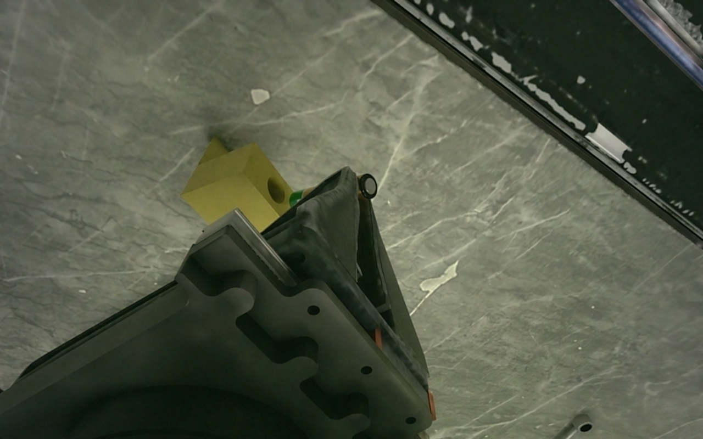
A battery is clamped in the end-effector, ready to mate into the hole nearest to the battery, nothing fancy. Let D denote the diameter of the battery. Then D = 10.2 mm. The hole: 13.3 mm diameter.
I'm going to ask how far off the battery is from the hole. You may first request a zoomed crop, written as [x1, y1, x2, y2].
[240, 160, 340, 260]
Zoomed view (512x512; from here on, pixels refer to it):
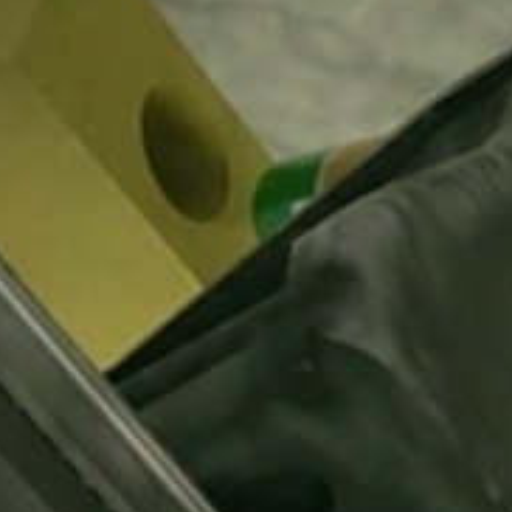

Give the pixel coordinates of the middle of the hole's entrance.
[186, 153]

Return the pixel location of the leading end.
[284, 218]

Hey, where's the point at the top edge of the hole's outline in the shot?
[161, 82]

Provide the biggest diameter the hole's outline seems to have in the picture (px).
149 px

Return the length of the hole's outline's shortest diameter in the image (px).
77 px

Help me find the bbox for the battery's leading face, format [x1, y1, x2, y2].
[240, 162, 327, 274]

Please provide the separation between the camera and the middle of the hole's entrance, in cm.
20.6 cm

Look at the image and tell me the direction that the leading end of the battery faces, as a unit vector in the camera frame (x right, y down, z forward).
[-0.74, 0.12, 0.66]

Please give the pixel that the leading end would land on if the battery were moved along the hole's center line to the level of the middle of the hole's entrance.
[213, 241]

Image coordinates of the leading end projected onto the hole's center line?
[256, 128]

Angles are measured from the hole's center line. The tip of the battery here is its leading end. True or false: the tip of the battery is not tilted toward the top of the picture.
False

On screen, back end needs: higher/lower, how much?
Higher, 3°

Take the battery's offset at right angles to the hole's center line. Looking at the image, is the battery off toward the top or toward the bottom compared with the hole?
It's off toward the bottom of the image.

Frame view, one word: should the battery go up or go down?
up

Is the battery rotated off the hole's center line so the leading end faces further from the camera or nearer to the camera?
further

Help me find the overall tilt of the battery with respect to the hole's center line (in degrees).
19°
